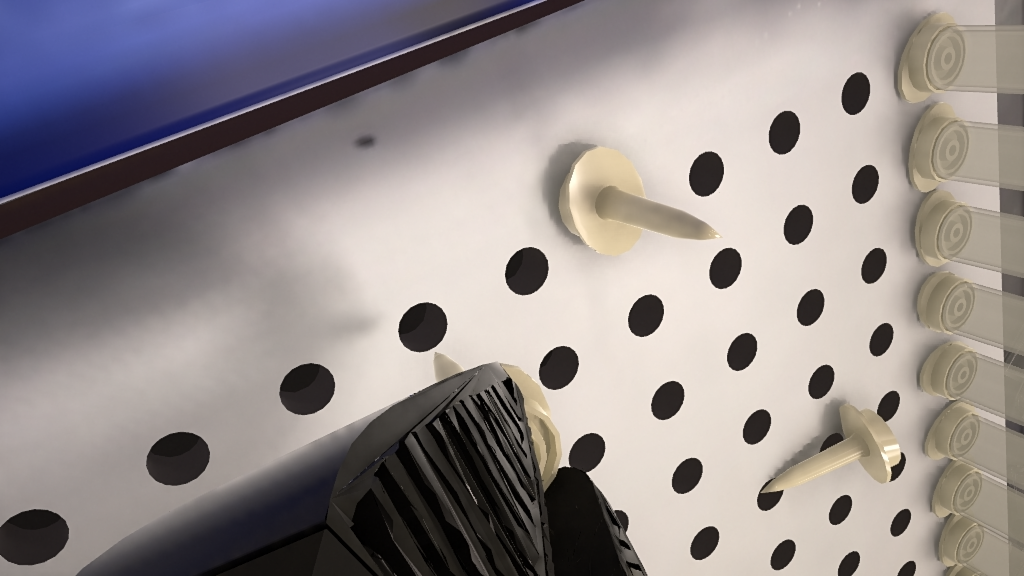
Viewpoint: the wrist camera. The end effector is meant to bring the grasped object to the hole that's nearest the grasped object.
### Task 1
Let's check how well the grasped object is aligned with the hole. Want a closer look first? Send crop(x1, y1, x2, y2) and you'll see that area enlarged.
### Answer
crop(310, 260, 460, 410)
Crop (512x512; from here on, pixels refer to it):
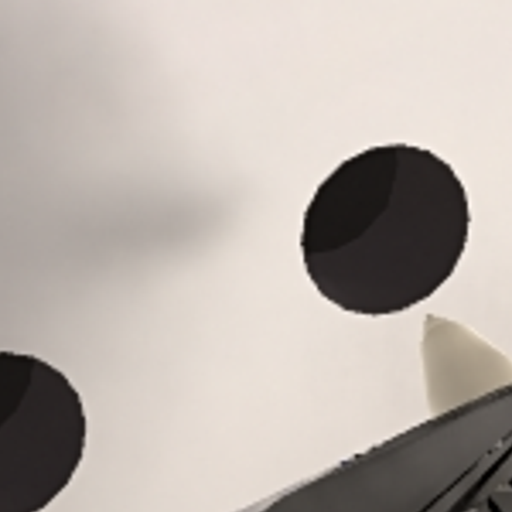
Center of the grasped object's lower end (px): (426, 313)
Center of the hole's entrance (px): (386, 230)
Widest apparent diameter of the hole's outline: 182 px
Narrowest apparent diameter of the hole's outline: 155 px
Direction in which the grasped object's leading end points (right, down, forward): [-0.32, -0.31, 0.90]
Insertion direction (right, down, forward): [-0.47, -0.27, 0.84]
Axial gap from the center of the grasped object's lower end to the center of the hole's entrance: 14.6 mm
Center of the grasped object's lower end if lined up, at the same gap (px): (490, 317)
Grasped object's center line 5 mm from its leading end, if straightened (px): (464, 347)
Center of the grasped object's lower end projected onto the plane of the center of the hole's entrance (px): (326, 225)
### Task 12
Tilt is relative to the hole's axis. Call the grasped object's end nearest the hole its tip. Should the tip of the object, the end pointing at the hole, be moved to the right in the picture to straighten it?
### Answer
No
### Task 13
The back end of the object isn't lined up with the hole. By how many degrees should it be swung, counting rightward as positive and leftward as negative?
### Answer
+9°
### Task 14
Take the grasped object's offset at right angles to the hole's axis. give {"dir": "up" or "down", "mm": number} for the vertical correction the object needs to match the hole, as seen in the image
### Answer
{"dir": "down", "mm": 0.9}
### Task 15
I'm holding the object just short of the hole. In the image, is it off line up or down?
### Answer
up
